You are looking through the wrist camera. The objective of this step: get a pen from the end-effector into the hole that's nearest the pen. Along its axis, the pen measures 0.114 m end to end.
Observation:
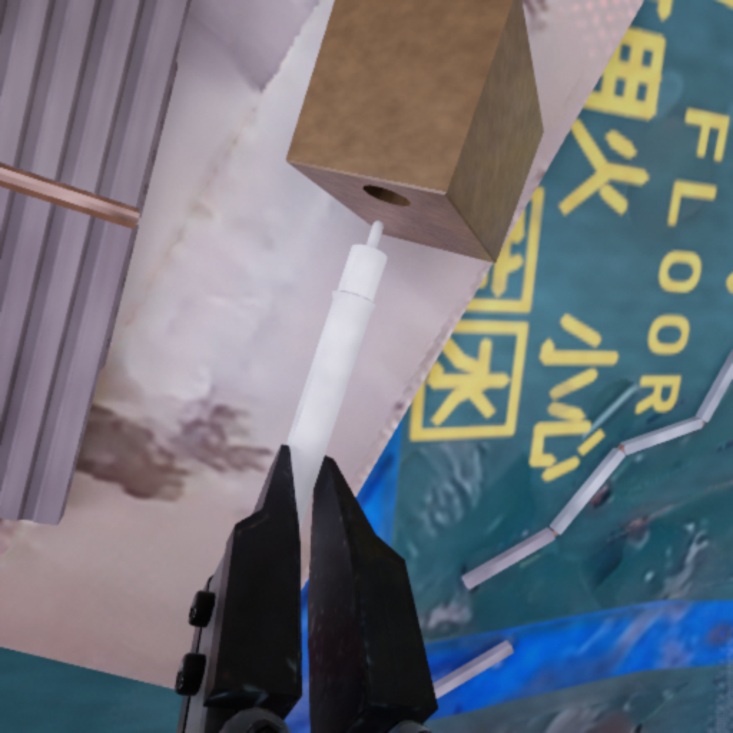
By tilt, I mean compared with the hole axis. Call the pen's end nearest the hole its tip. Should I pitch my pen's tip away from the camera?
No.
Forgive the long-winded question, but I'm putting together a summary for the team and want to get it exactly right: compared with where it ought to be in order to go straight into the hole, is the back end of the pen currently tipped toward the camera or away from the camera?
Toward
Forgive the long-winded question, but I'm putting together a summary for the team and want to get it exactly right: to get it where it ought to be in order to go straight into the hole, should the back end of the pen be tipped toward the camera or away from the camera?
Away
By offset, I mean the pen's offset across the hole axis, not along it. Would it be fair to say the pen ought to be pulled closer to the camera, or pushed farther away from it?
pulled
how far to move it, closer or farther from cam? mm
closer, 5.0 mm
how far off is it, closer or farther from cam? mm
farther, 5.0 mm
